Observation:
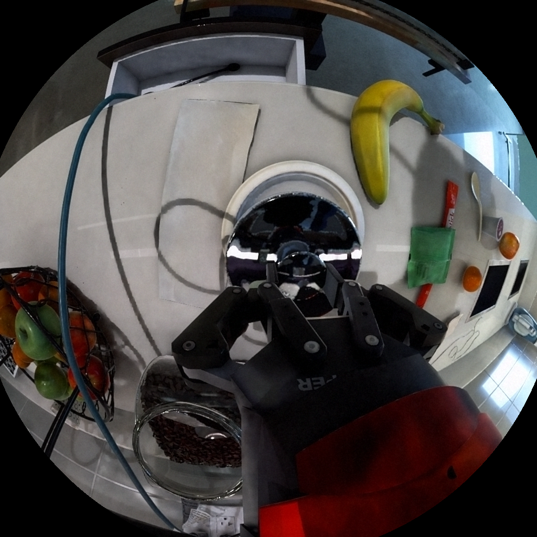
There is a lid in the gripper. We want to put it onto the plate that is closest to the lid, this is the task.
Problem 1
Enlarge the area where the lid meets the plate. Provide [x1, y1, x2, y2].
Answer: [120, 90, 450, 420]
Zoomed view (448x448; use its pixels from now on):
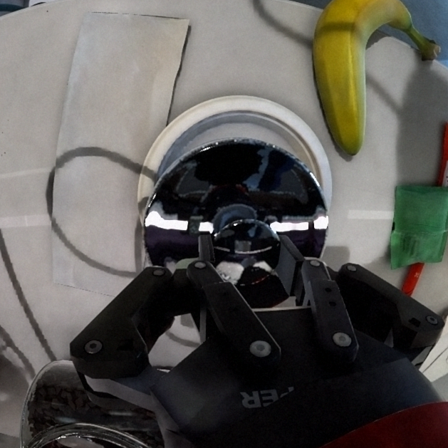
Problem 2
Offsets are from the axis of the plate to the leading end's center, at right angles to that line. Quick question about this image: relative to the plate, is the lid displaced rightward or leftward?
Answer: It's displaced leftward.
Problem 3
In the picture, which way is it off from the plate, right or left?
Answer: left
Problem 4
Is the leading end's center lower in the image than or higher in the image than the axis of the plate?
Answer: lower
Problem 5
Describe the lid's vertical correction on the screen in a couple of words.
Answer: Move it up
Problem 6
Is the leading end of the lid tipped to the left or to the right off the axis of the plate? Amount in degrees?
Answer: right, 4.9 degrees
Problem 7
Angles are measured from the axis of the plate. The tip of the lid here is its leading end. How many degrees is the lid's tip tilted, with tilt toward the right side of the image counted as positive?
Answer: 4.9°
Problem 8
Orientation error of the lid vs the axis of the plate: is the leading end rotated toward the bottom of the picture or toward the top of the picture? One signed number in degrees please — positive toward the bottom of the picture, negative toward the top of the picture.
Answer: -0.5
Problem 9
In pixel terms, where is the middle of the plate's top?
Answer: (244, 200)
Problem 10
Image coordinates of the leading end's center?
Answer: (236, 229)
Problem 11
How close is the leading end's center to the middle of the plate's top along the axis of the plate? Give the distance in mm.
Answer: 6.1 mm
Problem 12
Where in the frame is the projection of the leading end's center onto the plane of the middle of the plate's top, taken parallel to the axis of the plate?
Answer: (234, 226)
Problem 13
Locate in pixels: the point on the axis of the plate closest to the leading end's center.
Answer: (246, 202)
